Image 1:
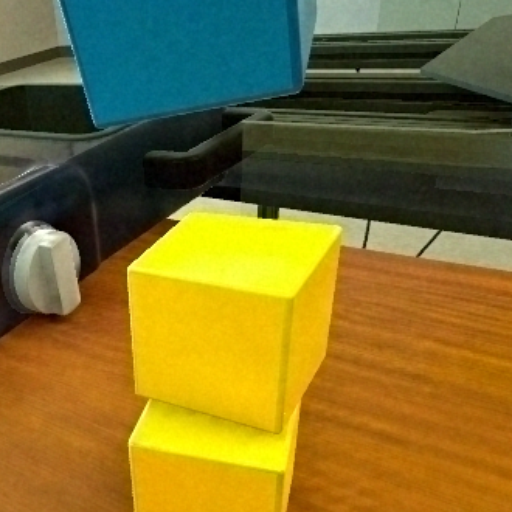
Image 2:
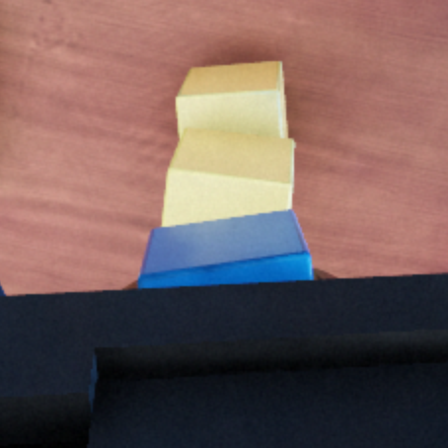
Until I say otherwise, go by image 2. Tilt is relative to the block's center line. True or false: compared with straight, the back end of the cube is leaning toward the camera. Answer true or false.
true
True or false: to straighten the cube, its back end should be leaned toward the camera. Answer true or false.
false
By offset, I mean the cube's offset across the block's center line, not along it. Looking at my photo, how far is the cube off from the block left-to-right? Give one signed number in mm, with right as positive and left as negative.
+3.3 mm
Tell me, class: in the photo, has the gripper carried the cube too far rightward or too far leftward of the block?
It has carried it too far rightward.
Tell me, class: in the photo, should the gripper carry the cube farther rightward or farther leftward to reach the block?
It should carry it farther leftward.
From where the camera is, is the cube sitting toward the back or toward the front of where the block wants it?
front
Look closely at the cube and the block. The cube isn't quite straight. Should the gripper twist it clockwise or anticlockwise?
clockwise
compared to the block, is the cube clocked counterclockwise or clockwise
counterclockwise
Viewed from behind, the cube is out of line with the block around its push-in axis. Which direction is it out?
Counterclockwise
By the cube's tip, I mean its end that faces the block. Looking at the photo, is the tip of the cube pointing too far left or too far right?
It's pointing too far left.
